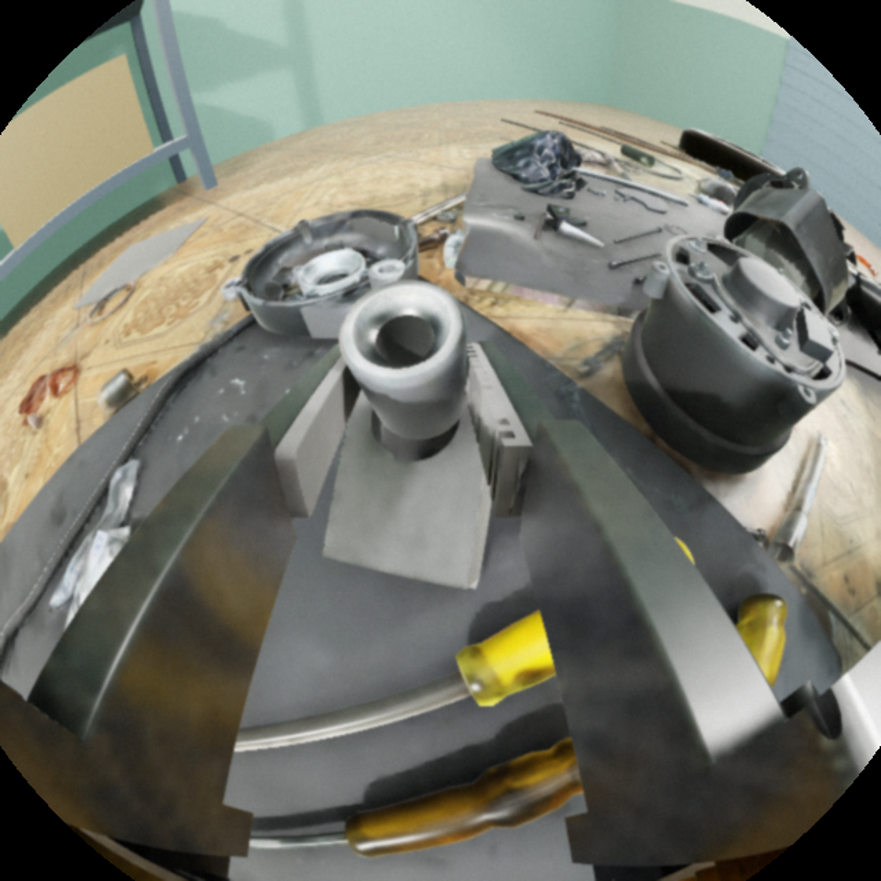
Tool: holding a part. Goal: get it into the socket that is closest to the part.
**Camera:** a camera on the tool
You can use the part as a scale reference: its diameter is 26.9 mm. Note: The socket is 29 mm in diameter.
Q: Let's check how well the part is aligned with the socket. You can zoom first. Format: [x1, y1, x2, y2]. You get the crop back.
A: [330, 300, 550, 520]
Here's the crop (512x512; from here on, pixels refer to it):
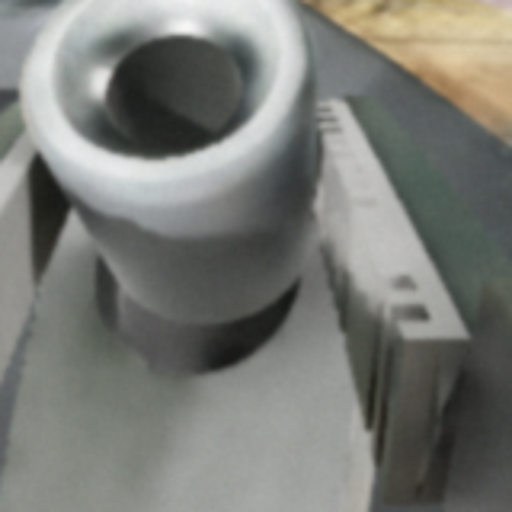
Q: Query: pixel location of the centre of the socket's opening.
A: [194, 268]
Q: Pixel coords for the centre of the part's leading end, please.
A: [208, 220]
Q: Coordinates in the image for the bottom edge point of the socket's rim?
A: [192, 375]
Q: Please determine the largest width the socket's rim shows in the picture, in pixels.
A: 217
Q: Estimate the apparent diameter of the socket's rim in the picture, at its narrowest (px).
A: 195
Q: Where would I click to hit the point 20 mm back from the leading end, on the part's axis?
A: [186, 140]
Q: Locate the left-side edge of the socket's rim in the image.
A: [95, 276]
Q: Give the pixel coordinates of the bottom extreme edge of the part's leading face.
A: [205, 324]
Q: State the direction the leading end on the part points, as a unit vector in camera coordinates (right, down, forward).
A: [0.06, 0.30, 0.95]
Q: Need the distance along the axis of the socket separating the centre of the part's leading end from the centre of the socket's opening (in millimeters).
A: 9.0
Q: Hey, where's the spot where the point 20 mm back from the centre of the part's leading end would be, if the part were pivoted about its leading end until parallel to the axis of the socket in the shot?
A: [154, 151]
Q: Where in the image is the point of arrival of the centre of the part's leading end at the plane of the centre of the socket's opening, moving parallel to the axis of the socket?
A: [227, 244]
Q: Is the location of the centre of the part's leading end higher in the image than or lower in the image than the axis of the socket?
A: Higher
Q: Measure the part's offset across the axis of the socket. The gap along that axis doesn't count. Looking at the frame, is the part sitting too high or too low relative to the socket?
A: Too high
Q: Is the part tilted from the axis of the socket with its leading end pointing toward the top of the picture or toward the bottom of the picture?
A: Down
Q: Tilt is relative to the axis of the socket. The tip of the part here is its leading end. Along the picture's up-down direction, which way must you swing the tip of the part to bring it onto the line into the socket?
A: Upward
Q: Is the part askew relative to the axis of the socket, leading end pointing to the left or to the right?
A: Left
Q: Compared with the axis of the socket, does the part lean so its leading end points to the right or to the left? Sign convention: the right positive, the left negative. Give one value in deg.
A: -10
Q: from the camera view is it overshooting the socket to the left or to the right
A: to the right
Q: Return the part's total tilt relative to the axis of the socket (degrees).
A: 10
